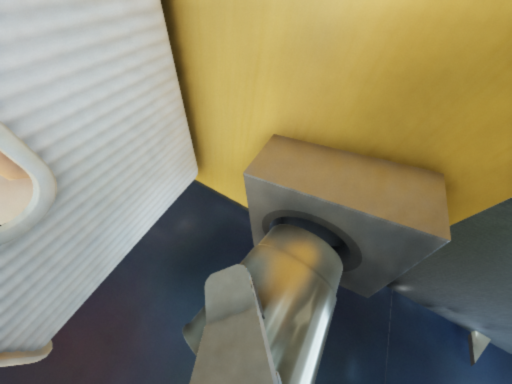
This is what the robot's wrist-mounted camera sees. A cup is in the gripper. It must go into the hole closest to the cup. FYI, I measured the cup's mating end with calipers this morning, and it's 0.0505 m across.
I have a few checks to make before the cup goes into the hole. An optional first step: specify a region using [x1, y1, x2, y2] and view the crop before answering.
[210, 200, 390, 380]
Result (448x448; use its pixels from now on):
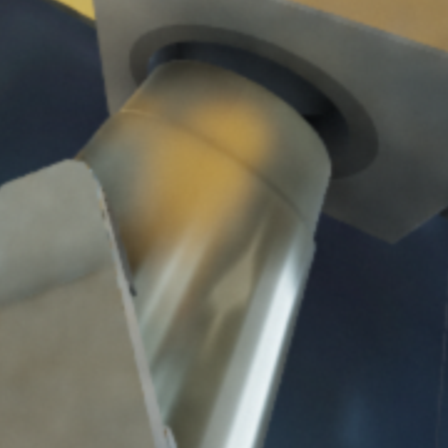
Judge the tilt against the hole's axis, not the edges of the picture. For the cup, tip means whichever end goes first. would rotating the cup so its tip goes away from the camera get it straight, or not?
yes
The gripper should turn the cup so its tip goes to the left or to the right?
So the tip goes to the left.
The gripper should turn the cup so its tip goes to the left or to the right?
So the tip goes to the left.
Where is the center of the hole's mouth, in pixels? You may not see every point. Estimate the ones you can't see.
[239, 108]
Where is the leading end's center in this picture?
[235, 120]
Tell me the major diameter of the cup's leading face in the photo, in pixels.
201 px
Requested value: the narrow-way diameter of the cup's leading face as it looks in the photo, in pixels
79 px
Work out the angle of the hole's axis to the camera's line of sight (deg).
62 deg
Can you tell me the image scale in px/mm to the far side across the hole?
1.9
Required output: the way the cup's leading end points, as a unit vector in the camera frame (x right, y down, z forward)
[0.56, -0.67, 0.49]
